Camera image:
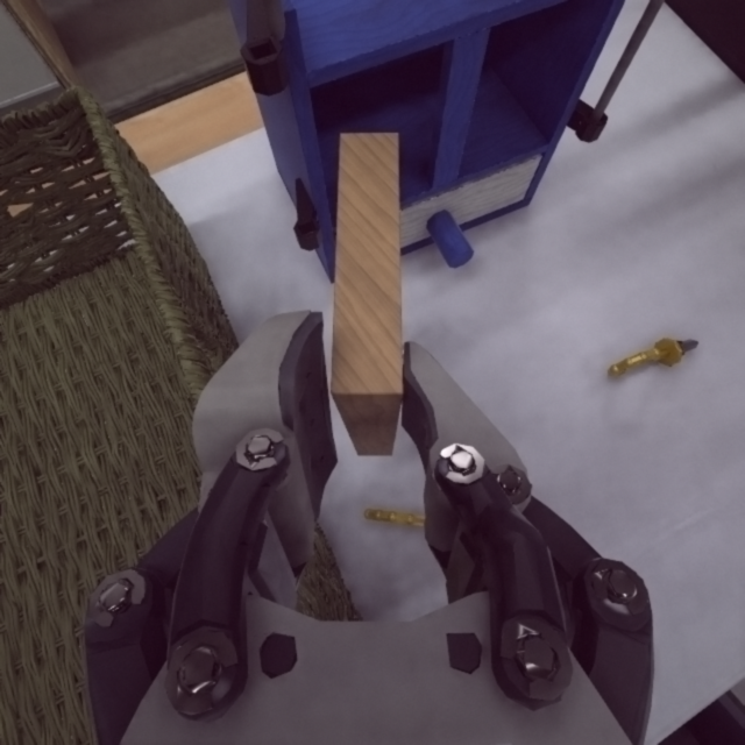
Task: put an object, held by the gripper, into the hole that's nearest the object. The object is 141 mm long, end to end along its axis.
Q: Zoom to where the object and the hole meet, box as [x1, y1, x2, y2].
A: [200, 0, 320, 120]
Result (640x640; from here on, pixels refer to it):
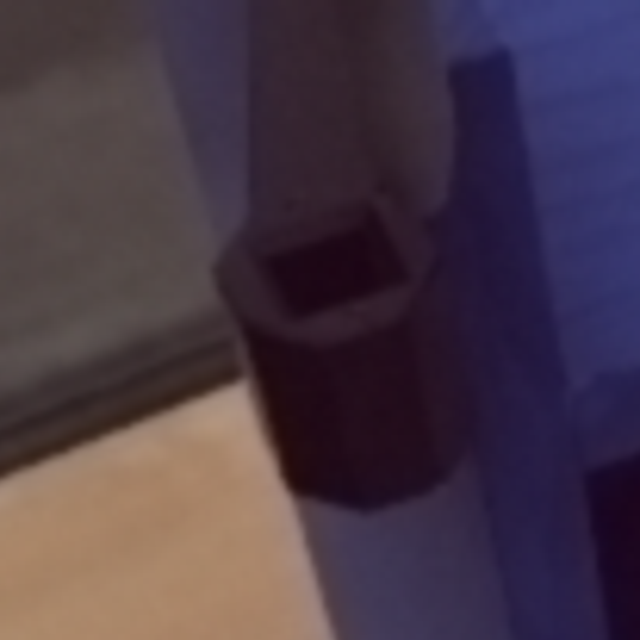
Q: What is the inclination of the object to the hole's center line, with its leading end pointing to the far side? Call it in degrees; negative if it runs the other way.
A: -7.3
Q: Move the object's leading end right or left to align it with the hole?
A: left
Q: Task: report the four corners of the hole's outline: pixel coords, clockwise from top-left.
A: (253, 239), (365, 204), (403, 279), (290, 315)
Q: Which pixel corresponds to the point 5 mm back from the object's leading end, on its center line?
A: (403, 113)
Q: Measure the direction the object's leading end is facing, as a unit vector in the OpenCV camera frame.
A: [0.02, 0.44, 0.90]
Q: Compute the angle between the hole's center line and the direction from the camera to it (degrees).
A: 56.7 degrees
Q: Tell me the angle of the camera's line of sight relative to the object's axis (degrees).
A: 64.6 degrees
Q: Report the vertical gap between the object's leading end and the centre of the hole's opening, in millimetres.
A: 2.4 mm
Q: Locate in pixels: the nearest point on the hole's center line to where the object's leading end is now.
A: (318, 220)
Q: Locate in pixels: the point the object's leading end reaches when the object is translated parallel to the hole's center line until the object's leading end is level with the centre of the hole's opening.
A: (428, 244)
